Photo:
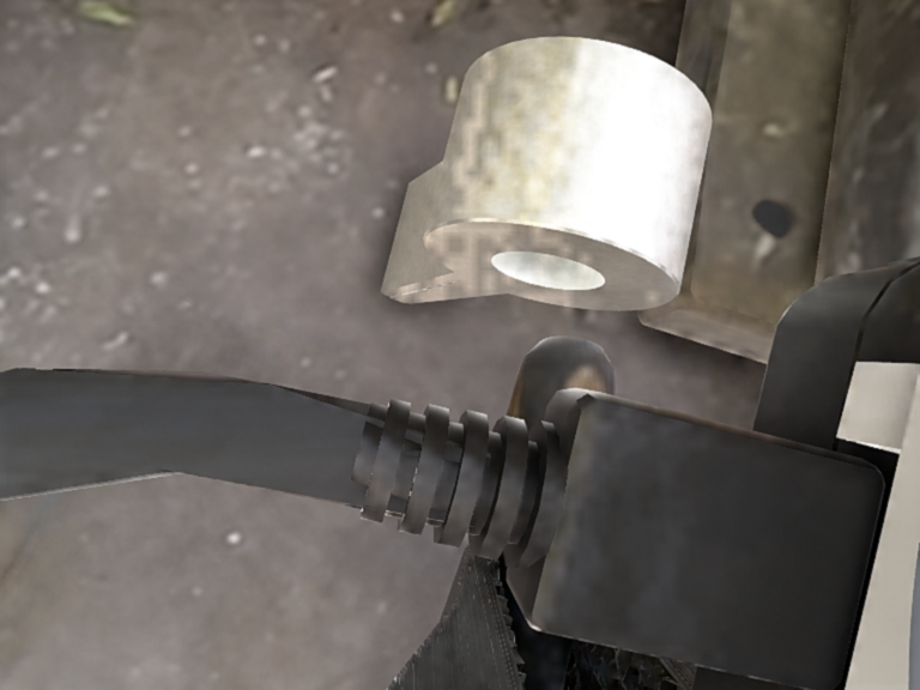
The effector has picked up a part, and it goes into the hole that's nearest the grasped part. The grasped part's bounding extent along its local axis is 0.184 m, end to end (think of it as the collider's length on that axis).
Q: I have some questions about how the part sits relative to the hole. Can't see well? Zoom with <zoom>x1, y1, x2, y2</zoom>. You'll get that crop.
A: <zoom>300, 160, 830, 690</zoom>
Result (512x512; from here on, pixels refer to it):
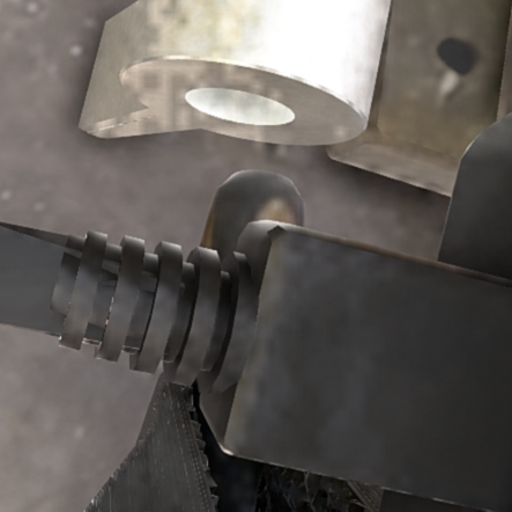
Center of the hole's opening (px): [239, 107]
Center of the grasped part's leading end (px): [263, 178]
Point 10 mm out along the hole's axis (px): [230, 148]
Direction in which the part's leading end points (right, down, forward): [0.21, -0.90, 0.39]
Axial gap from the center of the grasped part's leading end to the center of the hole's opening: 15 mm
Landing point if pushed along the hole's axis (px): [275, 119]
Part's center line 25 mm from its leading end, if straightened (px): [240, 282]

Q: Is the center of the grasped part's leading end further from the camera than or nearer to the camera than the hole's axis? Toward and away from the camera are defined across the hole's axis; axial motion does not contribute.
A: Further

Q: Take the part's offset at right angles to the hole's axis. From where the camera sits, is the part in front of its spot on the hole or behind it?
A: behind

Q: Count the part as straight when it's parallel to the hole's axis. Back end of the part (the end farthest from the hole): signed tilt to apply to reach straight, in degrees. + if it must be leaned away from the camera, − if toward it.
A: 14°

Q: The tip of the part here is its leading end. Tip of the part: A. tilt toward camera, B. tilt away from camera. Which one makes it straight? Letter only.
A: A

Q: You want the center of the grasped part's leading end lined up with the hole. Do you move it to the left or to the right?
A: Left

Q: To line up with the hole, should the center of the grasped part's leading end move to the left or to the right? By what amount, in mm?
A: 9 mm left

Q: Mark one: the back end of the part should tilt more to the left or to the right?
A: left
